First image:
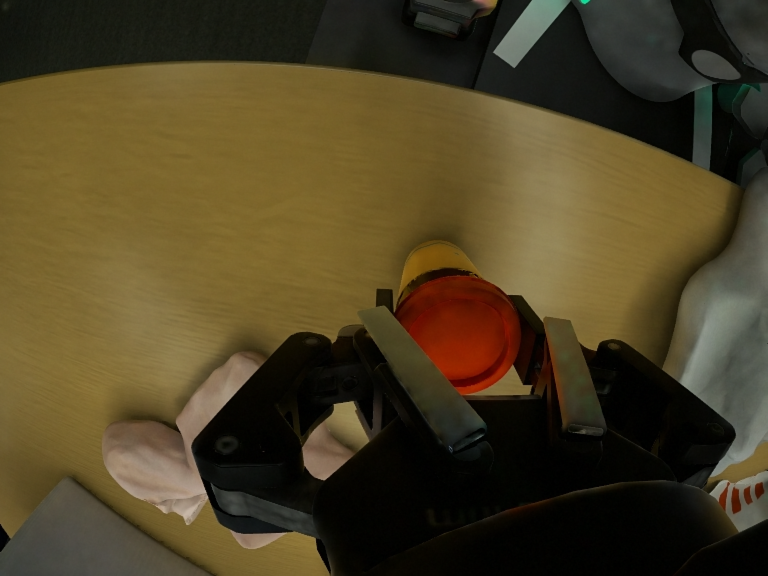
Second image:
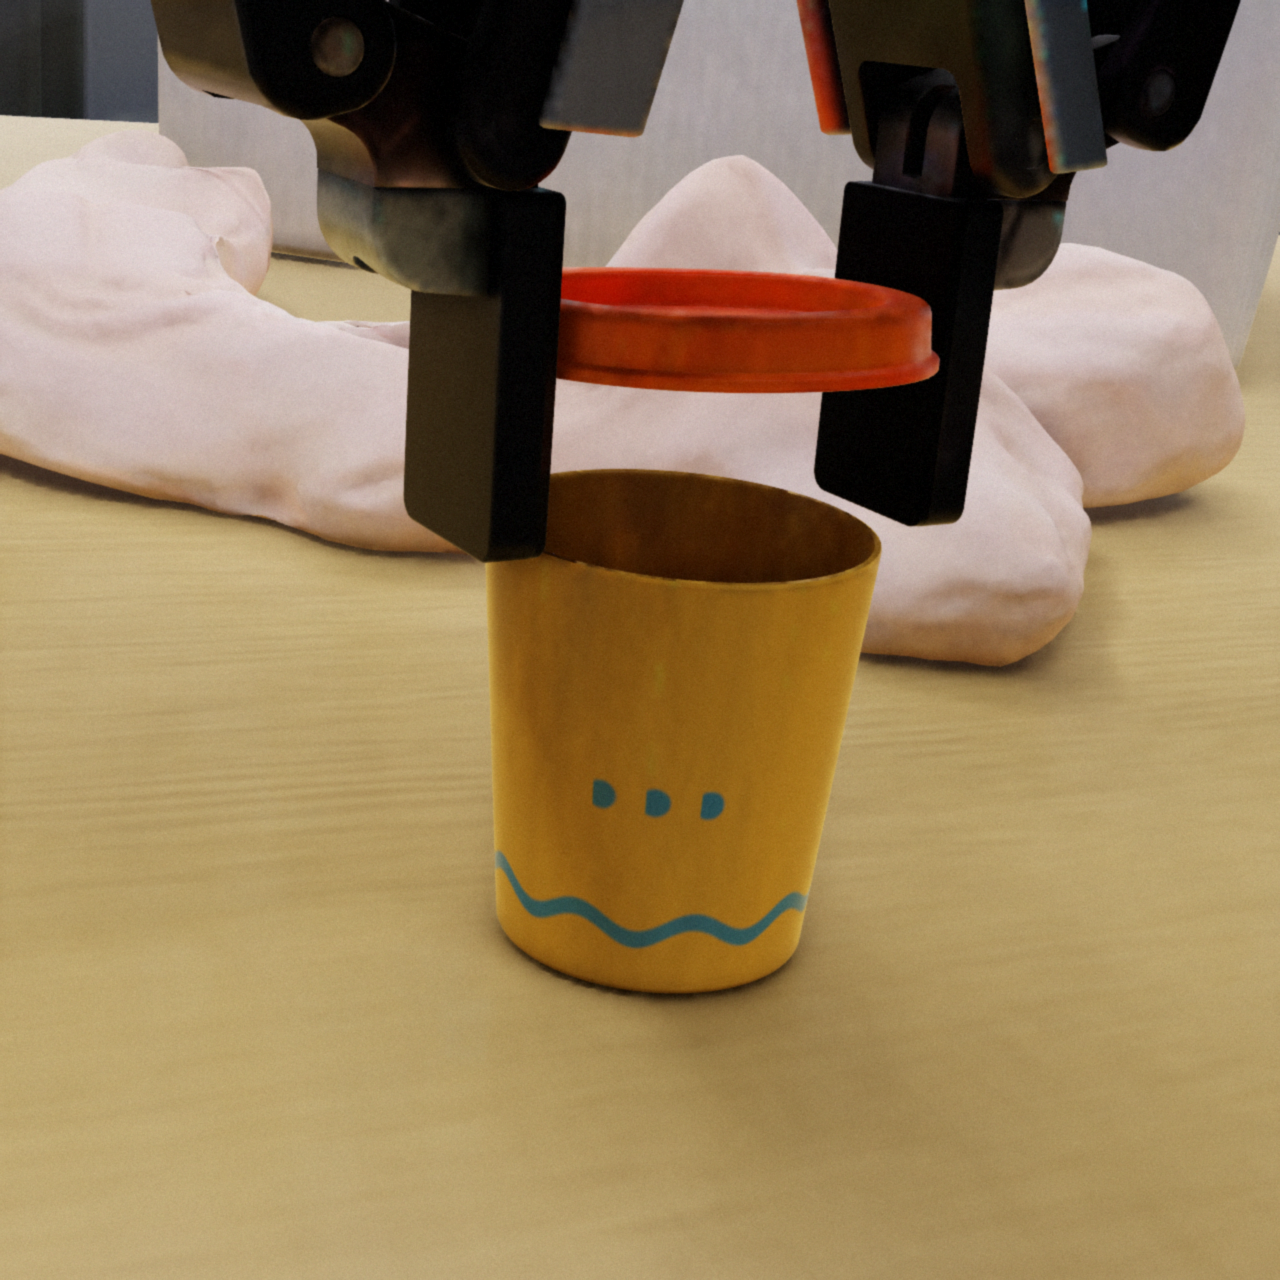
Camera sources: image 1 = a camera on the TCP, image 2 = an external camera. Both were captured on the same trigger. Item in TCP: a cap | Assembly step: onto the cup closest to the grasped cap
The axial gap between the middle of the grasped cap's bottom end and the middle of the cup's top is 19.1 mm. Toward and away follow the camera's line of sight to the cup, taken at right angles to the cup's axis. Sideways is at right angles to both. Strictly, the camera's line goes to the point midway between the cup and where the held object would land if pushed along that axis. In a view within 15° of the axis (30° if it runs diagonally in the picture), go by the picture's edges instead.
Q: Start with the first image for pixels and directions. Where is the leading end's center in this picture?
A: (455, 336)

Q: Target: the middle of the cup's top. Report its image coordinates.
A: (448, 315)

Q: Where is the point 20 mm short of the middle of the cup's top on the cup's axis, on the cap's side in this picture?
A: (455, 336)

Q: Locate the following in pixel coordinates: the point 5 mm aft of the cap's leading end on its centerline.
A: (457, 343)

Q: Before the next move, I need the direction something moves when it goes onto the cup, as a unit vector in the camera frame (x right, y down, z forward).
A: [0.00, -0.34, 0.94]

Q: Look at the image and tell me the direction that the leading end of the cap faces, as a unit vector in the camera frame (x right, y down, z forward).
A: [-0.03, -0.42, 0.91]

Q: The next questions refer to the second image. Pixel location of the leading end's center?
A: (700, 359)

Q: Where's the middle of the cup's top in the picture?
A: (684, 522)

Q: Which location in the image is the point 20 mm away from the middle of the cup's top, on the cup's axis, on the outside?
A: (702, 352)

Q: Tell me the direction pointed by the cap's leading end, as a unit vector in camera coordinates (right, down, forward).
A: [-0.03, 0.96, 0.29]

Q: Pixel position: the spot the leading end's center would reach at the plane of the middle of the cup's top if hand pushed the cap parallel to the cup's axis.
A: (683, 521)

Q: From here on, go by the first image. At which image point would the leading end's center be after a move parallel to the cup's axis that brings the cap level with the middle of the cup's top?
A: (447, 316)

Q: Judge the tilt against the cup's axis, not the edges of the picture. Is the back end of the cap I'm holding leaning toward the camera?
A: No.

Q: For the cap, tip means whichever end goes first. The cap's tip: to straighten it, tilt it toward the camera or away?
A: Away, by 5°.

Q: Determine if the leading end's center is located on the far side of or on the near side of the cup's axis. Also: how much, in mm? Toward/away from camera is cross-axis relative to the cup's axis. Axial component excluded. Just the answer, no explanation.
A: 0.3 mm to the far side

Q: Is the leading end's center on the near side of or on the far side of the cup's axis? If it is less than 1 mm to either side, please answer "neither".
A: neither
